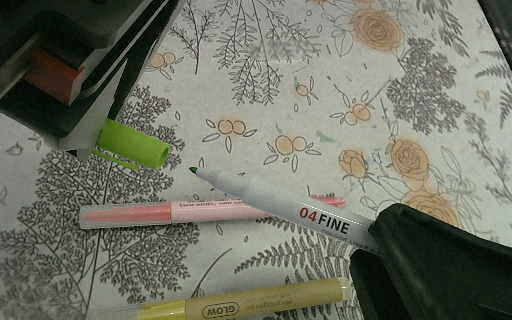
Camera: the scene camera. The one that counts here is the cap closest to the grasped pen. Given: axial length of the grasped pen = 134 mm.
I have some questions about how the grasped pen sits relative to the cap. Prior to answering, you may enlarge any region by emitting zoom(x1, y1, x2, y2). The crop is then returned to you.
zoom(120, 110, 250, 240)
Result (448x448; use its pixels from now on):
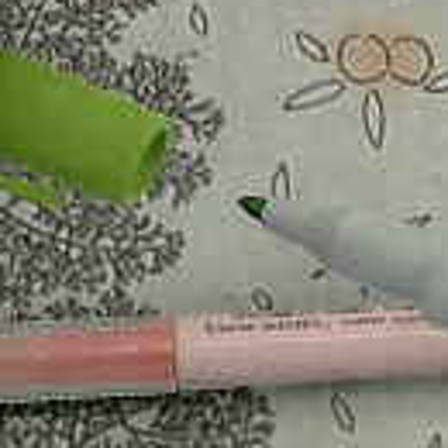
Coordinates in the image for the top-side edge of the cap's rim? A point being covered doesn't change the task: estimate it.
(163, 129)
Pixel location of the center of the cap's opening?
(148, 164)
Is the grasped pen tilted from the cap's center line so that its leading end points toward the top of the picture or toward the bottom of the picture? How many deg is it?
2.4° down
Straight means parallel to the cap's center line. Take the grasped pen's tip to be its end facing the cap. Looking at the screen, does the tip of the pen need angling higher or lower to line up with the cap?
Higher
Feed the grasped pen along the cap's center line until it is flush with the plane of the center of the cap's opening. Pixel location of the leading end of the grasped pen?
(141, 159)
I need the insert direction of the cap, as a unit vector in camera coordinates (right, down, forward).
[-0.92, -0.39, -0.02]
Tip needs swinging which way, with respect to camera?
Toward the camera.
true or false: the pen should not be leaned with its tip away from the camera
true
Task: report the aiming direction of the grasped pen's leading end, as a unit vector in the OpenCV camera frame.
[-0.92, -0.33, 0.20]
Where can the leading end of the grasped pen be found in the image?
(238, 200)
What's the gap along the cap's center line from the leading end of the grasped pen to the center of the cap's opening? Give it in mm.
11 mm
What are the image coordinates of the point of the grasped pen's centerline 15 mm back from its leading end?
(365, 248)
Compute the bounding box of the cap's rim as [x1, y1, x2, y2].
[129, 129, 165, 199]
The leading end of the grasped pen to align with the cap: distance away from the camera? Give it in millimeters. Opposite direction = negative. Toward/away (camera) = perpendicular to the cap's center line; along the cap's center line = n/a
3
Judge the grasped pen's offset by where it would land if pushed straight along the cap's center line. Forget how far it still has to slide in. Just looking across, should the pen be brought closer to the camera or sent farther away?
farther away
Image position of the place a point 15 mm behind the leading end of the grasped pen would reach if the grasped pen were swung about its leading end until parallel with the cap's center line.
(367, 255)
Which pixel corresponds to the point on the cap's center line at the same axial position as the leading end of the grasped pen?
(242, 204)
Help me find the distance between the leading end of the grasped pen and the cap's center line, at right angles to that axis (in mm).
3
